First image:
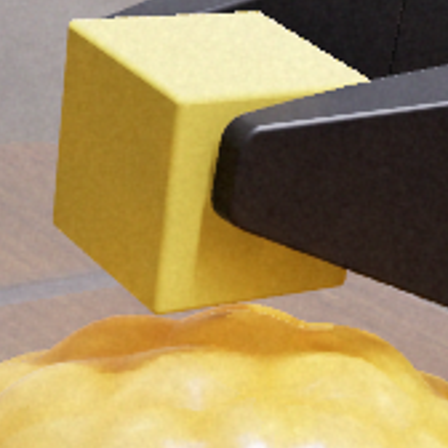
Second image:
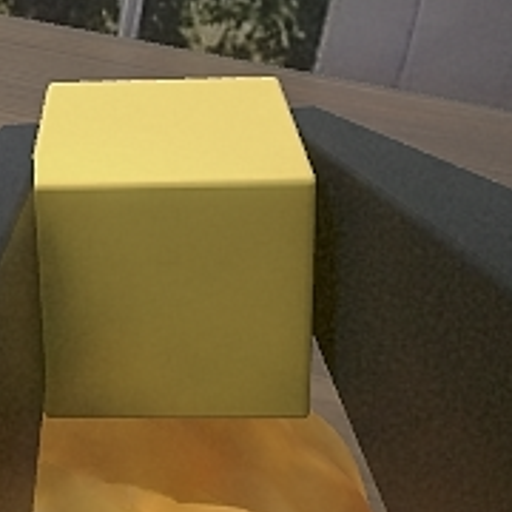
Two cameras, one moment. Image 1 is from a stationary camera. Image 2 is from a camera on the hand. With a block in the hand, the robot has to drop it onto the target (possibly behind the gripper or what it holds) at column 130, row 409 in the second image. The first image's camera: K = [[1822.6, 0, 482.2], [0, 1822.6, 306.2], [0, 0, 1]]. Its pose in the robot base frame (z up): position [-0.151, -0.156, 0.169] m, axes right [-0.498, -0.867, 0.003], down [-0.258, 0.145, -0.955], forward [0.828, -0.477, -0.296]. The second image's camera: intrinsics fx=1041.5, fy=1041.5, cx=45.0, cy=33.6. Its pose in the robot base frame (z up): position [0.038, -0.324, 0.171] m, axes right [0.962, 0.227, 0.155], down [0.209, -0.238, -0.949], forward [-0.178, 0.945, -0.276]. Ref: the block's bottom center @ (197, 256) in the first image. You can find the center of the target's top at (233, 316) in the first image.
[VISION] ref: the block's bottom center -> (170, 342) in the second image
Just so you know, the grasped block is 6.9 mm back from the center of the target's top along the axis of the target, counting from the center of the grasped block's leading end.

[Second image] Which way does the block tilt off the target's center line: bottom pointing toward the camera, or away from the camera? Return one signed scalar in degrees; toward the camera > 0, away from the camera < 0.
-5

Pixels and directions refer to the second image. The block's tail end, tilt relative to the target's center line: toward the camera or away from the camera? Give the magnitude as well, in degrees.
5° toward

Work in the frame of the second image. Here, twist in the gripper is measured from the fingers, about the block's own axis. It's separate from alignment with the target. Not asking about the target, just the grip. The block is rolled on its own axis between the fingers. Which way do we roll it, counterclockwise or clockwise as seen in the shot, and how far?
Counterclockwise, 5°

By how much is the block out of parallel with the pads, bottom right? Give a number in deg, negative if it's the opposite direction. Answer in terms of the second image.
0

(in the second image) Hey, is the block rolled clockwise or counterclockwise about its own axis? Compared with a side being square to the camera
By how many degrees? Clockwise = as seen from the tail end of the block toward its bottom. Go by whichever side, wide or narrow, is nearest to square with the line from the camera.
1° counterclockwise

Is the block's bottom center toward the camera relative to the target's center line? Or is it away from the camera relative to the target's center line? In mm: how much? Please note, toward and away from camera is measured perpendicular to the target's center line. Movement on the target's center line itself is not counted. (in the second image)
3.0 mm away

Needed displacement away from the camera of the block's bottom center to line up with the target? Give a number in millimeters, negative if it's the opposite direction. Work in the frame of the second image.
-3.0

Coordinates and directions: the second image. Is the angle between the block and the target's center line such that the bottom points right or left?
Right

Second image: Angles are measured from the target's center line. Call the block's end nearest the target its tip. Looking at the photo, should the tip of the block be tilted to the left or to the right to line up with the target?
To the left.
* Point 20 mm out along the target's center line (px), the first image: (226, 145)
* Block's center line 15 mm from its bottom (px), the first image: (212, 133)
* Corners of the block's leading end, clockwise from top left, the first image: (49, 225), (234, 202), (346, 287), (154, 318)
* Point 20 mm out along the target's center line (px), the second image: (166, 235)
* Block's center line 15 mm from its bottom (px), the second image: (167, 212)
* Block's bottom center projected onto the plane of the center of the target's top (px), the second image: (158, 399)
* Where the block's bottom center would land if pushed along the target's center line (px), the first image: (200, 314)
